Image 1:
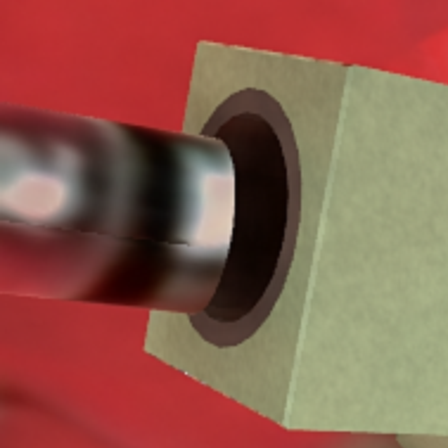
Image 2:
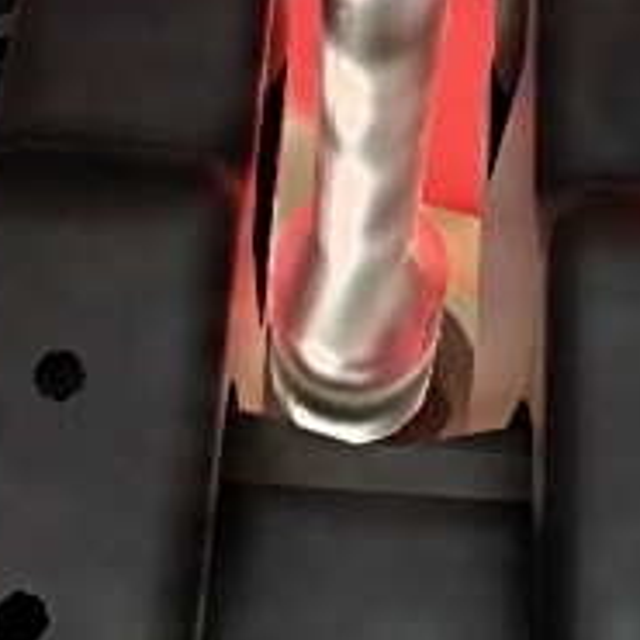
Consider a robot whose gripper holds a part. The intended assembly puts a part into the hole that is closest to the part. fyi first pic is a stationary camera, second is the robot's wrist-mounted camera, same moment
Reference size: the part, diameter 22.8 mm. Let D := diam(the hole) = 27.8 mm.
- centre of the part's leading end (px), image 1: [204, 226]
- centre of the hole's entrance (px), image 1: [234, 217]
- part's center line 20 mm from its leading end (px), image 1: [44, 203]
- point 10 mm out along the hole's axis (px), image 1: [162, 207]
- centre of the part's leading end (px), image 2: [351, 368]
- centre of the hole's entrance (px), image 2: [362, 381]
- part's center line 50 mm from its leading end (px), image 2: [368, 172]
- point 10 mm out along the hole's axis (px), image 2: [360, 358]
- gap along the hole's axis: 4.2 mm
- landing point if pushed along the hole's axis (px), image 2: [352, 377]
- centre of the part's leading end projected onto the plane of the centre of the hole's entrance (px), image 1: [233, 229]
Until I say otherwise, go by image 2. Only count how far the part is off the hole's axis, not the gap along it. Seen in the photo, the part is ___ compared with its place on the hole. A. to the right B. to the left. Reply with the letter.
B
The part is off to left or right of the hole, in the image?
Left
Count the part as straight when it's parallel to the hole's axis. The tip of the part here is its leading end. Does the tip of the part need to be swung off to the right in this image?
Yes.
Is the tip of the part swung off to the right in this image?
No.
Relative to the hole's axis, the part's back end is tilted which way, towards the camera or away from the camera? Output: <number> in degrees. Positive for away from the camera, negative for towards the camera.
7
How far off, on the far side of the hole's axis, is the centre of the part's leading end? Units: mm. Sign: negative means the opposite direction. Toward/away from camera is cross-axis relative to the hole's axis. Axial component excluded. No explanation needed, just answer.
0.8
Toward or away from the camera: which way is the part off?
Away from the camera
